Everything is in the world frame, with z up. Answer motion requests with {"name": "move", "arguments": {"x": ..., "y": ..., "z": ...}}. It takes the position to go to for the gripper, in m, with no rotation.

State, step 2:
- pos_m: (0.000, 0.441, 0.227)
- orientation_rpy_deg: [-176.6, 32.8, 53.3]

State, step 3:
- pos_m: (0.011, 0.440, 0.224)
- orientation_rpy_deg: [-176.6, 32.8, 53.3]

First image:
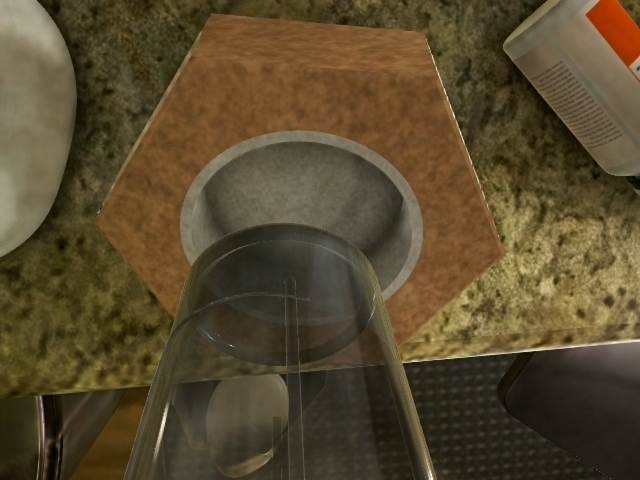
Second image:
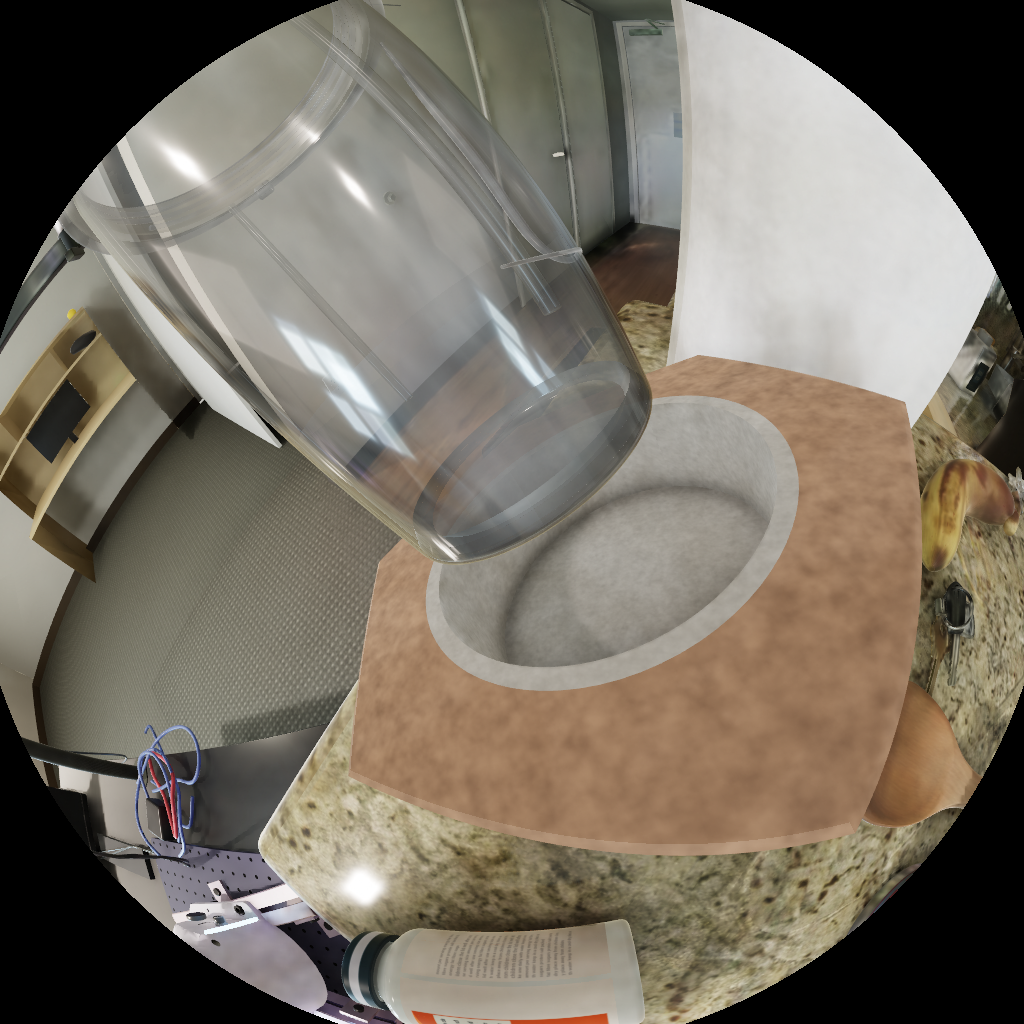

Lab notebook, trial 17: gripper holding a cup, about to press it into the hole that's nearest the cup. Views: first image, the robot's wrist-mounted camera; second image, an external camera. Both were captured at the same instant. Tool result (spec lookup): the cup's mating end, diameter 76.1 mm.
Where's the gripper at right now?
(0.011, 0.440, 0.224)
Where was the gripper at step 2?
(0.000, 0.441, 0.227)
